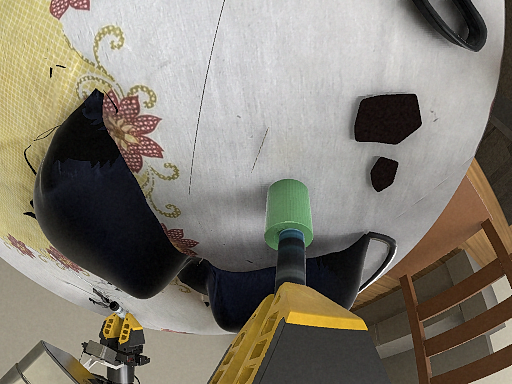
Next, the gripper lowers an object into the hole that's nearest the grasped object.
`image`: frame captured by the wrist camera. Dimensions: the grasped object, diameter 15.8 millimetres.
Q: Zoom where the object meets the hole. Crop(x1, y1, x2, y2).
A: crop(250, 180, 360, 290)
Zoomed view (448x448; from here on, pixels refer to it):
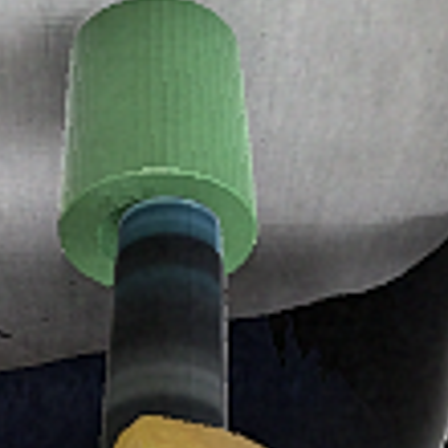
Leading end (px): (169, 228)
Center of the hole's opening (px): (157, 237)
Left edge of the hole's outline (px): (97, 238)
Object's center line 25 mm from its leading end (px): (166, 378)
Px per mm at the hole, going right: 6.7
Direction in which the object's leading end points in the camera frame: [0.10, -0.67, 0.73]
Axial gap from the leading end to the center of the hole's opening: 2 mm
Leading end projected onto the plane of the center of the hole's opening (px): (169, 216)

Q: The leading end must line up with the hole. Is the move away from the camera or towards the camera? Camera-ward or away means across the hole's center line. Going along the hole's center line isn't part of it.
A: Away

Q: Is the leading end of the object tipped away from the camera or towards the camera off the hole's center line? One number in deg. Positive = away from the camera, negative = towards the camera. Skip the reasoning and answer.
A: -0.6

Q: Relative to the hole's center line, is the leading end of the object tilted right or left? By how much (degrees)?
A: Right, 1.4°
